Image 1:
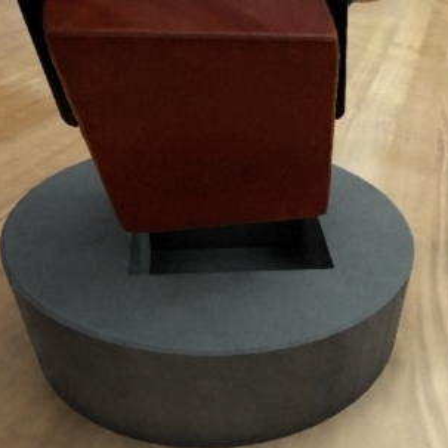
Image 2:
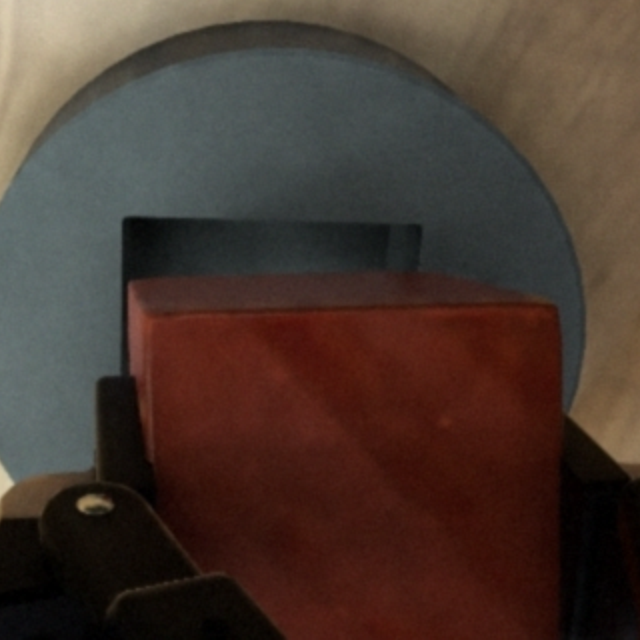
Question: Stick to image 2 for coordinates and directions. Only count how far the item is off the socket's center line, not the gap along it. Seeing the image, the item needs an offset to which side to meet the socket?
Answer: The left
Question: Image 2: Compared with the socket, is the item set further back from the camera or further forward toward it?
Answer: Further back
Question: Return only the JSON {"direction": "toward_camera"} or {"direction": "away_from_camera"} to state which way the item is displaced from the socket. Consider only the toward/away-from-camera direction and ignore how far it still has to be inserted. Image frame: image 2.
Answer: {"direction": "away_from_camera"}
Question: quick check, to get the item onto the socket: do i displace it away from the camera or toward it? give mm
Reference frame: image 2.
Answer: toward the camera, 4.8 mm
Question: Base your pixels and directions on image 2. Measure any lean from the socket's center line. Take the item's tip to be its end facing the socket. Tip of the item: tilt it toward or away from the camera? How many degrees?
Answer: Toward, 14°
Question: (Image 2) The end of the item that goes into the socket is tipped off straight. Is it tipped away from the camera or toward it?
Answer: away
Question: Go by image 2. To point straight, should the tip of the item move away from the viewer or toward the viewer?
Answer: toward
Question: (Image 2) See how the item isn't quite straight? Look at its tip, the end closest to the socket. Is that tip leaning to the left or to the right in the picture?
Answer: Left
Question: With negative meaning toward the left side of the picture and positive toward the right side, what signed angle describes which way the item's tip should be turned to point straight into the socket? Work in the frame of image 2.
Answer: +7°
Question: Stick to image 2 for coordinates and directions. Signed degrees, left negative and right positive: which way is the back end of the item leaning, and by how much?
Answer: +7°
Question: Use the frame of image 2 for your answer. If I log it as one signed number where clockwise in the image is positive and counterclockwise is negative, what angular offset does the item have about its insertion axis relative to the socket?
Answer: -3°
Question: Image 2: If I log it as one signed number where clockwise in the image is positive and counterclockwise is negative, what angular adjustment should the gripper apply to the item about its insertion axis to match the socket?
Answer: 3°
